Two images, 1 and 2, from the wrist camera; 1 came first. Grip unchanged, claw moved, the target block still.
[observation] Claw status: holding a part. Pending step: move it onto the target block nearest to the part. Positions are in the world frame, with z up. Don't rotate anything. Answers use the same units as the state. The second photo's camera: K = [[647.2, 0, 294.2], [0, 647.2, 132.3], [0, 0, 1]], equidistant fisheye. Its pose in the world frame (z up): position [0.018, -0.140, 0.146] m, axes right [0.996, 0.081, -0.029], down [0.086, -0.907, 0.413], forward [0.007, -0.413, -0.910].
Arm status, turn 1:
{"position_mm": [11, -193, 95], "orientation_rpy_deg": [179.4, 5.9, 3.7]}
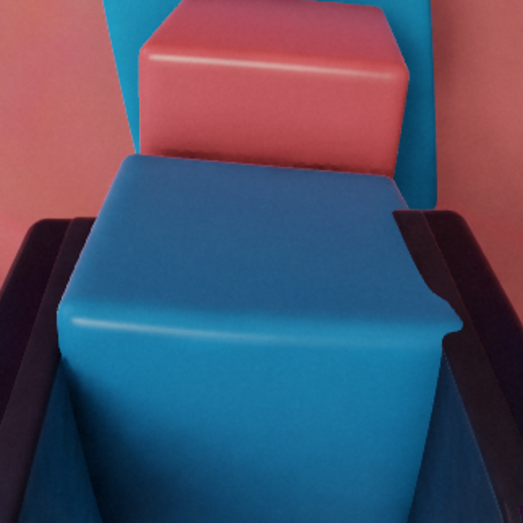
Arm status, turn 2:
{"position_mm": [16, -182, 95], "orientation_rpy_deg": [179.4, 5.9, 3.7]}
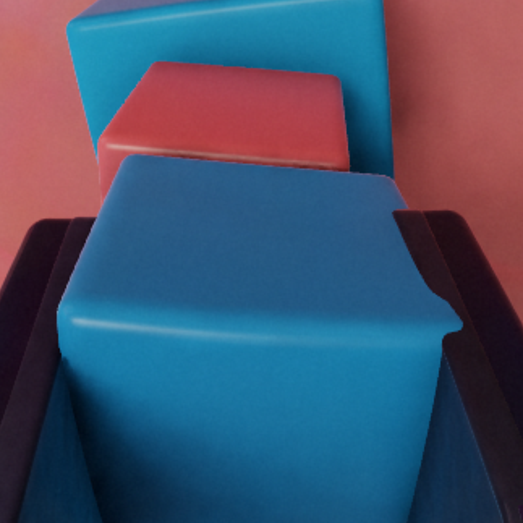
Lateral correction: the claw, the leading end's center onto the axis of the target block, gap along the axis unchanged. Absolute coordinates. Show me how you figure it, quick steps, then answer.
Now at [16, -182, 95]
Move by [-4, -1, 0]
x: 16 - 4 = 12
y: -182 - 1 = -183
z: 95 + 0 = 95
Answer: [12, -183, 95]
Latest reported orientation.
[179.4, 5.9, 3.7]
